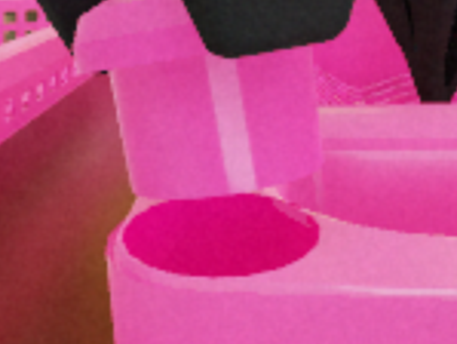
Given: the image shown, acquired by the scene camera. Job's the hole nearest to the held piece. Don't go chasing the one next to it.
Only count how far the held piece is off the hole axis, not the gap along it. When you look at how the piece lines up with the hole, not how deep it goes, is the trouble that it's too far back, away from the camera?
No
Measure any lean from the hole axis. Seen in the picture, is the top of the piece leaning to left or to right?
left
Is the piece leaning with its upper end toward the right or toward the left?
Its upper end is leaning toward the left.
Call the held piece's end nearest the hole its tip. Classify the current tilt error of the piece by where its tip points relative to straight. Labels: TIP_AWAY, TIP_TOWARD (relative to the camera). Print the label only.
TIP_TOWARD
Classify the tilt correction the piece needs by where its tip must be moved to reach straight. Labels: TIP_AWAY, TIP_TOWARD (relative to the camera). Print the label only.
TIP_AWAY
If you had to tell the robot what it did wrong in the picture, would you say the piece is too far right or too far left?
I'd say it's too far right.
